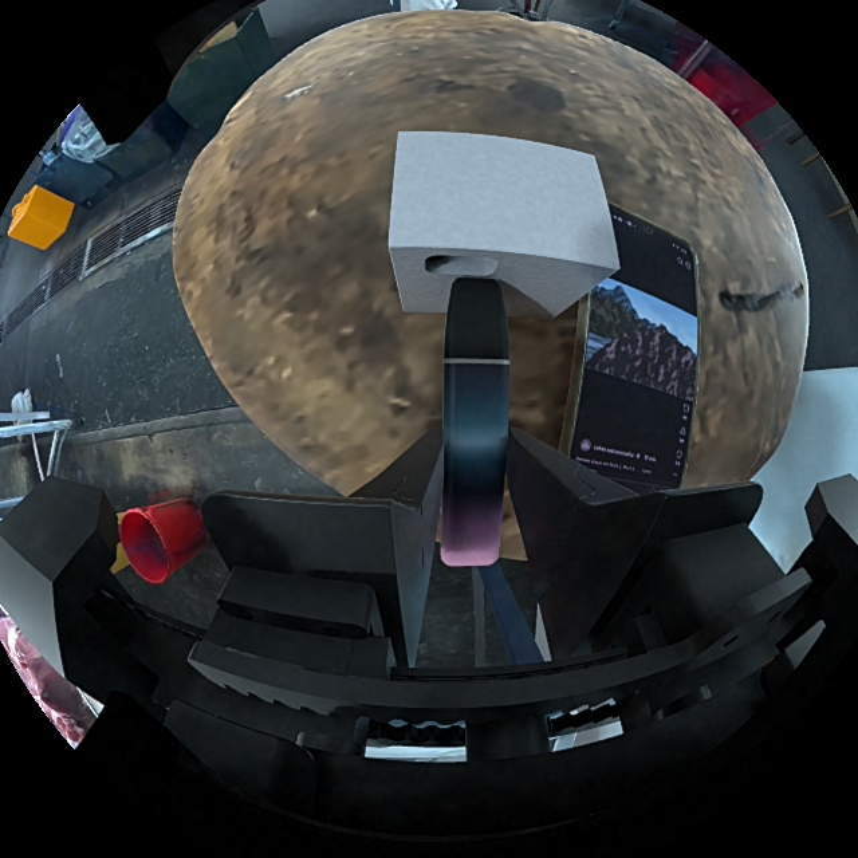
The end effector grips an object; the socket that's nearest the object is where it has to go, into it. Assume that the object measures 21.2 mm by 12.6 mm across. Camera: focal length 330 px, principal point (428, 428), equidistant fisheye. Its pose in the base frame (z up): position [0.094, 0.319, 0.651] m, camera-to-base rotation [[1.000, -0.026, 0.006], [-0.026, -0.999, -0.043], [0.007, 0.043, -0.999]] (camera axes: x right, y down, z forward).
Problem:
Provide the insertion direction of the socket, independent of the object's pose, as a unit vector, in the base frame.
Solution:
[0.04, 1.00, 0.00]

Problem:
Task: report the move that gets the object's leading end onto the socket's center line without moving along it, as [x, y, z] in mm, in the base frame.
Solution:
[-5.8, 0.3, 8.4]

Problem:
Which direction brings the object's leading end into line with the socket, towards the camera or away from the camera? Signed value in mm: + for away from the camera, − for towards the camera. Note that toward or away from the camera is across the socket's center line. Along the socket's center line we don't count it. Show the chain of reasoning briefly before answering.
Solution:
Leading end at (475, 279), socket at (460, 265)
Gap along the axis ≈ 0.8 mm
Pushed straight in, it lands at (475, 277)
Its miss has a component of 11.7 px away from the camera
Scale that way ≈ 1.3 px/mm
Offset = 11.7 / 1.3 = 9.0 mm
=> -9.0

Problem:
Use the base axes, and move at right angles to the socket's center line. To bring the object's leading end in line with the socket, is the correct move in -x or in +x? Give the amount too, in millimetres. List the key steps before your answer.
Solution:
Move right ≈ -4.7 mm, along [0.99, -0.04, 0.13]
Move away from the camera ≈ -9.0 mm, along [0.13, -0.01, -0.99]
x: -4.7 × 0.99 + -9.0 × 0.13 = -5.8 mm
=> 5.8 mm -x

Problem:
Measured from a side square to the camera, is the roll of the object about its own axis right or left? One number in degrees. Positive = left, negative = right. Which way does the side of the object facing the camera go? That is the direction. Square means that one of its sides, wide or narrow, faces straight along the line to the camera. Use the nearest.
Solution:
-8

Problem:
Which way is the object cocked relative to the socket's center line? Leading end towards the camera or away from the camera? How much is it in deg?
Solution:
7° towards

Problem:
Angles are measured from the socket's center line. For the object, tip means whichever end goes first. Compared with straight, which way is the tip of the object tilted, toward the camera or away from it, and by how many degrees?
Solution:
Toward the camera, 7°

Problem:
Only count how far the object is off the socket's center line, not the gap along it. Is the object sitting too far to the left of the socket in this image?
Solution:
No

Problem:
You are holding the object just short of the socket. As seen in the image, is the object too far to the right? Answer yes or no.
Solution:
Yes

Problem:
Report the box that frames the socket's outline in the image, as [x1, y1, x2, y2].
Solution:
[424, 255, 497, 275]

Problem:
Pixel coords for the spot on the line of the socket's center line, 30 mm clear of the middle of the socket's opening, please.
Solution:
(460, 361)

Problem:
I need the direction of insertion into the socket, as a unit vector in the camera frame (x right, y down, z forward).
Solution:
[0.02, -1.00, -0.04]

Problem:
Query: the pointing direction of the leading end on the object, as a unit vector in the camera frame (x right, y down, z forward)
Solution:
[0.00, -0.99, -0.17]

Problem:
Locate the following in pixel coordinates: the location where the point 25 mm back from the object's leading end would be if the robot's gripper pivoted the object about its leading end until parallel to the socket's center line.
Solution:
(476, 353)
